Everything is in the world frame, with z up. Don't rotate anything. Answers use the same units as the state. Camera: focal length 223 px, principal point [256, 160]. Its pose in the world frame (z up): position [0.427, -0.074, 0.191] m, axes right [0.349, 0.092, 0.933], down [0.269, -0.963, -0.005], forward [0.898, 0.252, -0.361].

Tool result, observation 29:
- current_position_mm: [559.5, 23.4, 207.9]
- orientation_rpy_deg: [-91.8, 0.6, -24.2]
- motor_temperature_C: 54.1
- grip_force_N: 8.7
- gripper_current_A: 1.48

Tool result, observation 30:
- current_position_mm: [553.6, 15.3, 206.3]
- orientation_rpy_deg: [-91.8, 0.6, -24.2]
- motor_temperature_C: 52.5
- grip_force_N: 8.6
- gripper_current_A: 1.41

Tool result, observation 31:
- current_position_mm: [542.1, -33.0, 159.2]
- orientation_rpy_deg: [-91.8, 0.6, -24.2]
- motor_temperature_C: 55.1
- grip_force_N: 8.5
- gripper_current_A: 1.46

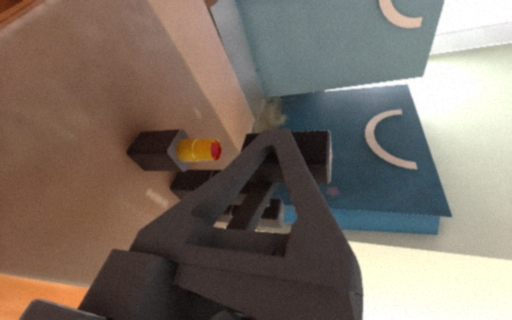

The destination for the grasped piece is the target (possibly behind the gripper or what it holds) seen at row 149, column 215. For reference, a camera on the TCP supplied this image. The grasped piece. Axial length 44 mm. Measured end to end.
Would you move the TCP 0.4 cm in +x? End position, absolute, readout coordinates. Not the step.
[546.1, -33.0, 159.2]
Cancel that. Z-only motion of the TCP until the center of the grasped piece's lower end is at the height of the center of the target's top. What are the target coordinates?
[542.1, -33.0, 138.0]
